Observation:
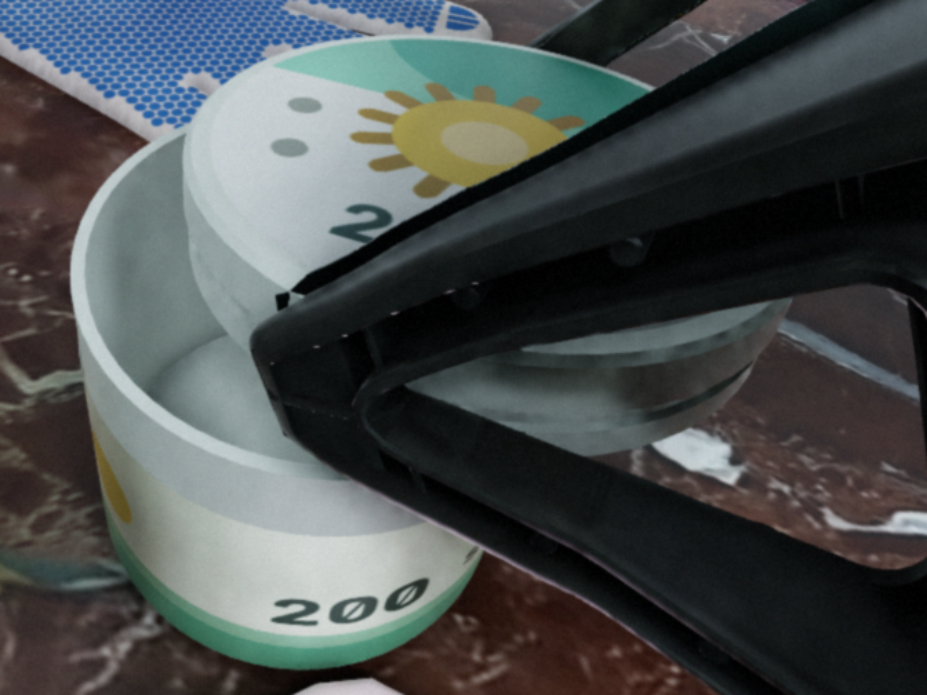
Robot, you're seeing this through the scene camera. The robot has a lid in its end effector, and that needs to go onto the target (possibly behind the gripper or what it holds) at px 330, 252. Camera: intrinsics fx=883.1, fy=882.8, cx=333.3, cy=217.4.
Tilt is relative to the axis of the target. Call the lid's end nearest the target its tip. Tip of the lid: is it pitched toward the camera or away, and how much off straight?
Toward, 9°
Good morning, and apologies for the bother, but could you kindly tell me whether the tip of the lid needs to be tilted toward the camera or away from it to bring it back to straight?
Away
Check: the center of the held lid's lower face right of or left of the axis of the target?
right
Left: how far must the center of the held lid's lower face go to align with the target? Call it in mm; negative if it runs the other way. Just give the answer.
19.9
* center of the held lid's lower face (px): (469, 240)
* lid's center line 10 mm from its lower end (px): (482, 182)
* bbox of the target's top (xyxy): [74, 102, 582, 480]
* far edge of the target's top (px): (373, 107)
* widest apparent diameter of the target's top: 513 px
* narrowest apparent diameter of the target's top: 374 px
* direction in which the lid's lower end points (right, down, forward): [-0.09, 0.83, 0.56]
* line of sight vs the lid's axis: 56°
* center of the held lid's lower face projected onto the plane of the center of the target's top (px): (458, 278)
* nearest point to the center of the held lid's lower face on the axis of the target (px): (336, 213)
